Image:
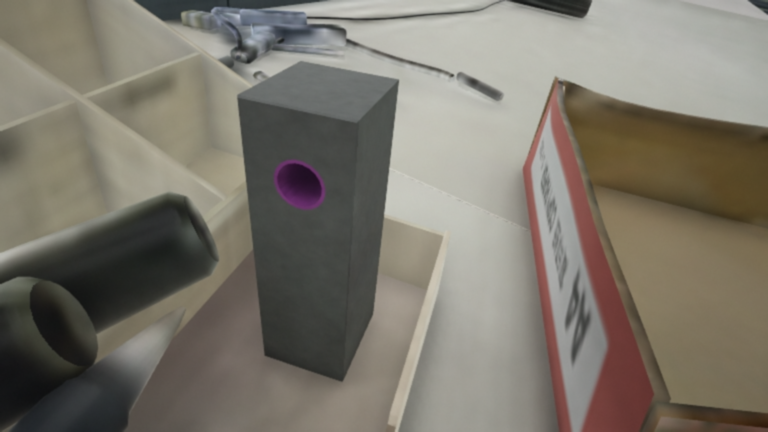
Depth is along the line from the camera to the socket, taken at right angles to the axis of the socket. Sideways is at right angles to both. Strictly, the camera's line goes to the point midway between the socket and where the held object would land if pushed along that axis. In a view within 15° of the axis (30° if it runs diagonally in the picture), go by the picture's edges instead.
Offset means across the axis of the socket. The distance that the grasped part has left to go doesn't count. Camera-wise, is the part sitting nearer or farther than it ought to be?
farther
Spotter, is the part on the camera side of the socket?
No
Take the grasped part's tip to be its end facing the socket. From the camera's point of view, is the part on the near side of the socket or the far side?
The far side.
